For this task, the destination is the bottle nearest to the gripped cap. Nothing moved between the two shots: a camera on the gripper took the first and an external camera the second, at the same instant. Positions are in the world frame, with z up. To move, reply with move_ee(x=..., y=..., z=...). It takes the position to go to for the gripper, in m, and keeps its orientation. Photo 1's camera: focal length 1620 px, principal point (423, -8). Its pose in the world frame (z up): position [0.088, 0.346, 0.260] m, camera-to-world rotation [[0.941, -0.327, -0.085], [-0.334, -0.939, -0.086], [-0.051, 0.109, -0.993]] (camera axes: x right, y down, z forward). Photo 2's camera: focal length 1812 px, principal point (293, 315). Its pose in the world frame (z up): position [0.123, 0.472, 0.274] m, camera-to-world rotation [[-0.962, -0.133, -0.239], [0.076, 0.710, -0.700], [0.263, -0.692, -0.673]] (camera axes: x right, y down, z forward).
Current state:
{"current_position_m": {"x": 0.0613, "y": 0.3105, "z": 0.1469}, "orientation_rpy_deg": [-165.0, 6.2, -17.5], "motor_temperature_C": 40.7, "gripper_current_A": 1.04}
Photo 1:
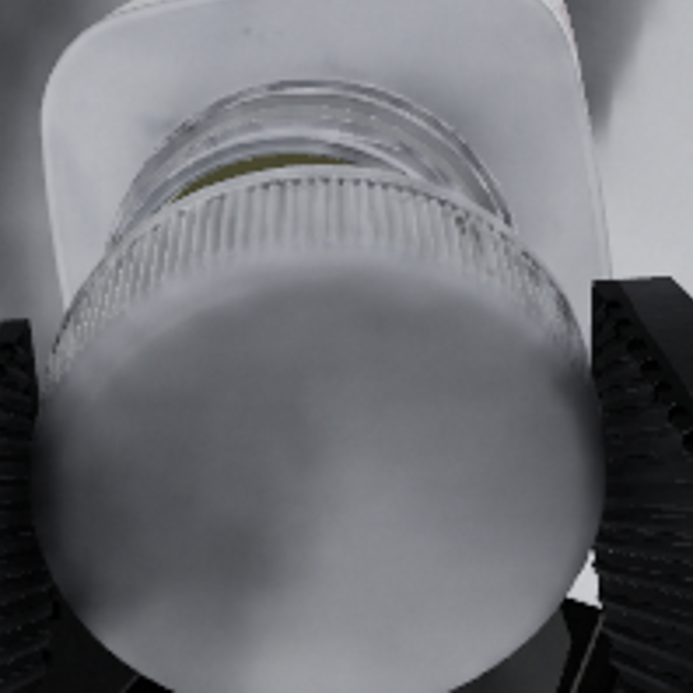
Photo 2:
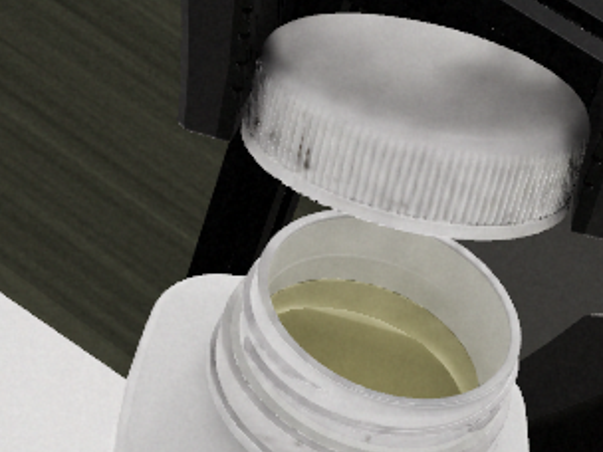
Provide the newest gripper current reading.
1.04 A
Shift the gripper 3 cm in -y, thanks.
move_ee(x=0.0613, y=0.2805, z=0.1469)
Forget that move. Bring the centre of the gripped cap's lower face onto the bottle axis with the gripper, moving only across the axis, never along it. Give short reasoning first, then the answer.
Now at {"x": 0.0613, "y": 0.3105, "z": 0.1469}
Move by {"x": -0.0055, "y": -0.0005, "z": 0.0000}
x: 0.0613 - 0.0055 = 0.0558
y: 0.3105 - 0.0005 = 0.3100
z: 0.1469 + 0.0000 = 0.1469
Final answer: move_ee(x=0.0558, y=0.3100, z=0.1469)
